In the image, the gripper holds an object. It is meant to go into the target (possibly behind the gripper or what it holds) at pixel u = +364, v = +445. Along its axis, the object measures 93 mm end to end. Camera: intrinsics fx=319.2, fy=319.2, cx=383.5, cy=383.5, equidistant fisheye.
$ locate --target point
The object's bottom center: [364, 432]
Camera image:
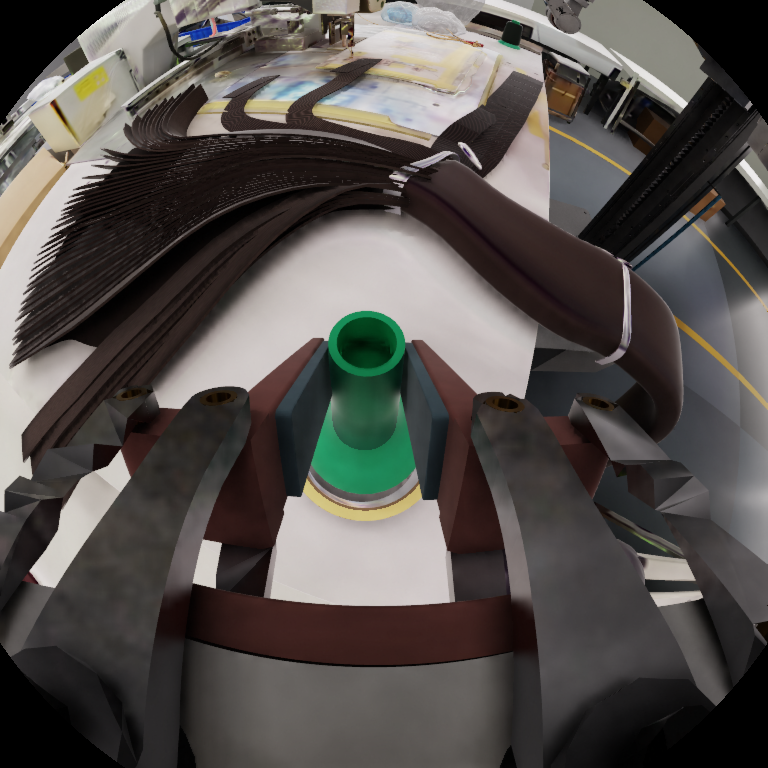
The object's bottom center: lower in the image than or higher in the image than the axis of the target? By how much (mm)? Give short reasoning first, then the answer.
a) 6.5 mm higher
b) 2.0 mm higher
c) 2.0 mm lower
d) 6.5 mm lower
Bottom at [364, 432], target at [364, 445]
Gap along the axis ≈ 15.9 mm
Pushed straight in, it lands at [364, 434]
Its miss has a component of 10.6 px up in the image
Scale that way ≈ 1.63 px/mm
Offset = 10.6 / 1.63 = 6.5 mm
So: a
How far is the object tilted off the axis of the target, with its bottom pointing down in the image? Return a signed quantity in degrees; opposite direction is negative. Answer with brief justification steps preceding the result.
Bottom at [364, 432]
50 mm back along its center line: [365, 400]
If it were straight, that would be at [365, 421]
The difference has a component of 21.7 px up in the image
At about 2.41 px/mm, that's 21.7 / 2.41 = 9.0 mm
Its upper end leans asin(9.0 / 50) = 10° that way, so its bottom points down in the image
So: 10
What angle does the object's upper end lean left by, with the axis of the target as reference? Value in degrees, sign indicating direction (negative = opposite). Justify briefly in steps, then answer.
Bottom at [364, 432]
50 mm back along its center line: [365, 400]
If it were straight, that would be at [365, 421]
The difference has a component of 0.1 px left
At about 2.44 px/mm, that's 0.1 / 2.44 = 0.0 mm
Its upper end leans asin(0.0 / 50) = 0° that way
So: 0
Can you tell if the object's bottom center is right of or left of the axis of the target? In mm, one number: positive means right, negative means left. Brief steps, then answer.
Bottom at [364, 432], target at [364, 445]
Gap along the axis ≈ 15.9 mm
Pushed straight in, it lands at [364, 434]
Its miss has a component of 0.5 px left
Scale that way ≈ 1.64 px/mm
Offset = 0.5 / 1.64 = 0.3 mm
So: -0.3
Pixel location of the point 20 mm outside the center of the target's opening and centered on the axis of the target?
[364, 443]
